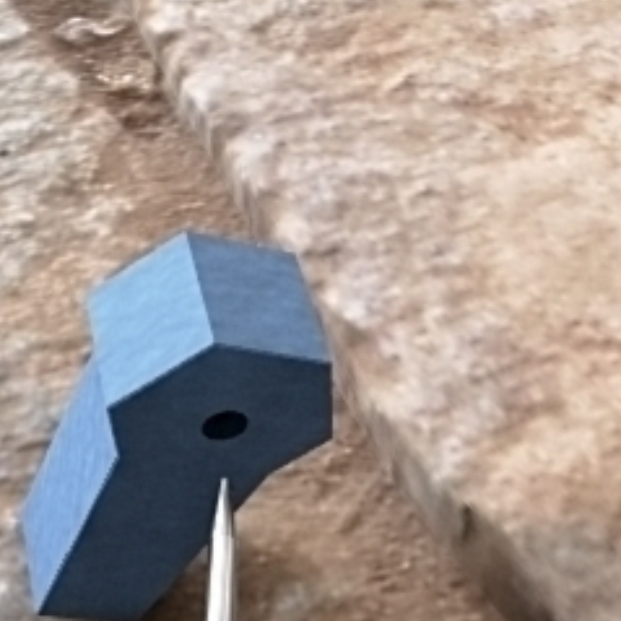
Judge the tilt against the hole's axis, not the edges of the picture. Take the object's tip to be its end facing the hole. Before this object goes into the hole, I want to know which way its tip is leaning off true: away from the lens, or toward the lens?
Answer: Away from the lens
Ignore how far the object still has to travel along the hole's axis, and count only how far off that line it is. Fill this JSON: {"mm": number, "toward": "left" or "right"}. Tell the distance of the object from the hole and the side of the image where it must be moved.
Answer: {"mm": 2.9, "toward": "right"}
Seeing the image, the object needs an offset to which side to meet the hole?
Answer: The right
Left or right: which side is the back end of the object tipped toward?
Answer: Left
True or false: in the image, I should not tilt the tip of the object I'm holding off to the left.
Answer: False
